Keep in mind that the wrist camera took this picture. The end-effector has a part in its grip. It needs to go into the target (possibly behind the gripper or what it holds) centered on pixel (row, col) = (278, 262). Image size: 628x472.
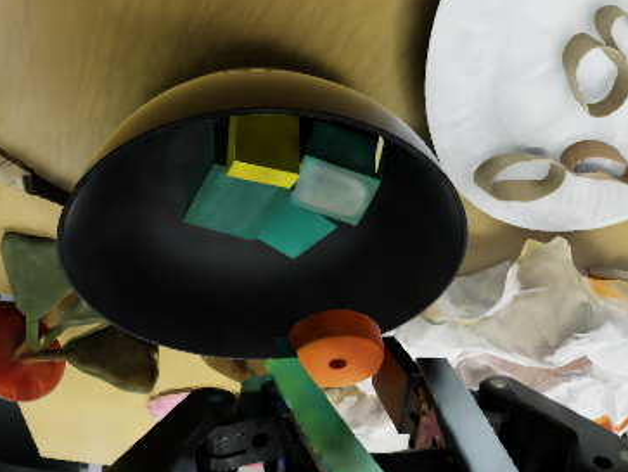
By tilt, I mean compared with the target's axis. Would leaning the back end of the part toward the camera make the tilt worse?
Yes
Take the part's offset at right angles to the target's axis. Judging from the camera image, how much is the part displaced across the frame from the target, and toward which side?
26.1 mm toward the right
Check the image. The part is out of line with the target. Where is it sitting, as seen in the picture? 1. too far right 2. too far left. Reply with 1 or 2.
1
